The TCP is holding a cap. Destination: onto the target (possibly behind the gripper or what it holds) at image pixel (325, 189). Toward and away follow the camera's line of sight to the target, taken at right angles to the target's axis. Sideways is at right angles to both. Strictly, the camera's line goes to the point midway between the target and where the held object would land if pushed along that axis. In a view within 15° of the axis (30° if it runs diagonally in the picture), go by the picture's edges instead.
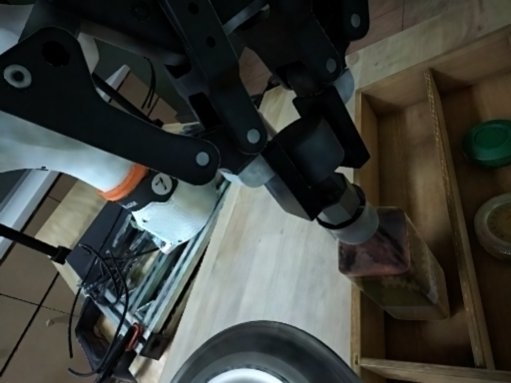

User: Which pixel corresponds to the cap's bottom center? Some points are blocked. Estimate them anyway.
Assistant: (315, 167)

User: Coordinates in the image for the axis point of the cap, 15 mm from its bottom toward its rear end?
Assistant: (296, 139)

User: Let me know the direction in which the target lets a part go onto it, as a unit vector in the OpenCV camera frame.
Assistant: [0.61, 0.53, 0.59]

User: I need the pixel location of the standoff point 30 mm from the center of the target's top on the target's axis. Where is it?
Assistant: (290, 150)

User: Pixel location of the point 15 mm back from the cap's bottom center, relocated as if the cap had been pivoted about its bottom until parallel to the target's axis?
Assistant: (296, 145)

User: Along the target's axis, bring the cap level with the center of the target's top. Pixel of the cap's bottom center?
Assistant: (333, 187)

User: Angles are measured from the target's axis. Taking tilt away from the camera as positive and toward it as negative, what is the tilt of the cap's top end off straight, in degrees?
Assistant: +15°

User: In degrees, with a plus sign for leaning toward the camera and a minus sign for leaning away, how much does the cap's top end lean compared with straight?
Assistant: -15°

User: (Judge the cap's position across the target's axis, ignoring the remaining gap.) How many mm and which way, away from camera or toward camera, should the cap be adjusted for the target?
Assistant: 2.2 mm away from the camera.

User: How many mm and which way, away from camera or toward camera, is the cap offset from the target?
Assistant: 2.2 mm toward the camera.
